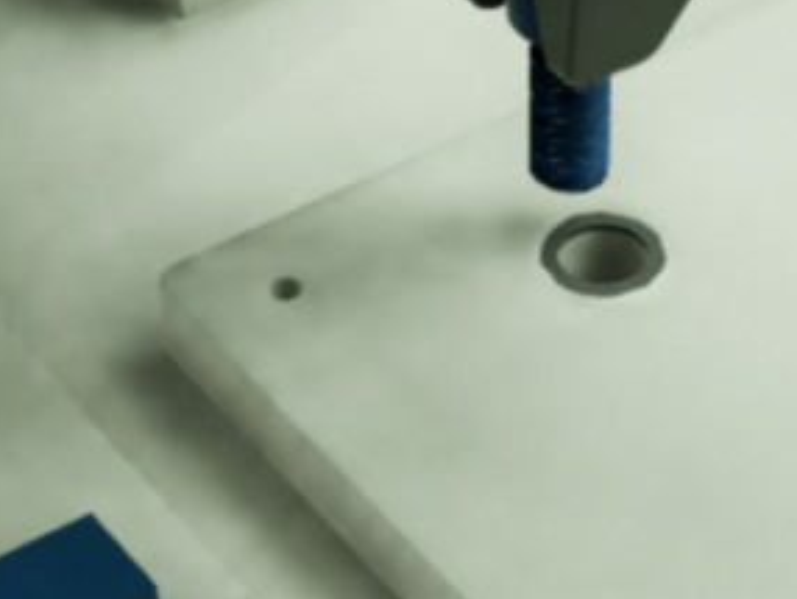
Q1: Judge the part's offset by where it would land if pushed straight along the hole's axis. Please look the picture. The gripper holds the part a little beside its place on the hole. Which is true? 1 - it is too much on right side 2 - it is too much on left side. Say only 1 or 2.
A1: 2
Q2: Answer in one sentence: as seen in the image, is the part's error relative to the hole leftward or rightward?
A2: Its error is leftward.
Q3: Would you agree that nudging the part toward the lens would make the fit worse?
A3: No
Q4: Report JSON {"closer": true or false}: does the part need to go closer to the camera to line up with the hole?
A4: {"closer": true}
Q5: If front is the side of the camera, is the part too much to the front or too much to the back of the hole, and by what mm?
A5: Too much to the back, 5.3 mm.
